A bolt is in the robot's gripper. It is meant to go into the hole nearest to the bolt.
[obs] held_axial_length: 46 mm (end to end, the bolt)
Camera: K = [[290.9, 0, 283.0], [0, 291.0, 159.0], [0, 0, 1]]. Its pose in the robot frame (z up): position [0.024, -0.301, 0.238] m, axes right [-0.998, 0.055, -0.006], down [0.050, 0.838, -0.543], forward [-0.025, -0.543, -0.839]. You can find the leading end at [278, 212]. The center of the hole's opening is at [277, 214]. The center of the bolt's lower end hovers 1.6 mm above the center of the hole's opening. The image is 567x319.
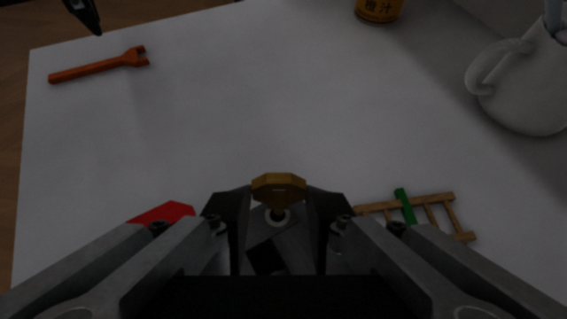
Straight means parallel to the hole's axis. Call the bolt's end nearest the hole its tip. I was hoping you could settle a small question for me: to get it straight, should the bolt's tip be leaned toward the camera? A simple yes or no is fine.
Yes
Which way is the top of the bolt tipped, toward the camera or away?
toward
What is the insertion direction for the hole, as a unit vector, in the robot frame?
[0.00, 0.00, -1.00]
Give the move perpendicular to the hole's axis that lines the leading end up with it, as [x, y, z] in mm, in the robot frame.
[0.8, 0.4, 0.0]
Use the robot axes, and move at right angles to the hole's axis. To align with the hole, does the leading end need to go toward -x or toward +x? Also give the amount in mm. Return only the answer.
+x, 1 mm
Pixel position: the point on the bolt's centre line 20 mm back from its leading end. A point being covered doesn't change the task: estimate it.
[278, 199]
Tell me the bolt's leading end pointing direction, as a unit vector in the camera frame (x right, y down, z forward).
[-0.01, 0.50, 0.86]
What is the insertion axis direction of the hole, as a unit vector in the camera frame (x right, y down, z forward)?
[0.01, 0.54, 0.84]
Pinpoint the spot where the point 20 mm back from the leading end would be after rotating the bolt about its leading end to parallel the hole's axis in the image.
[278, 198]
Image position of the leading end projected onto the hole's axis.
[277, 213]
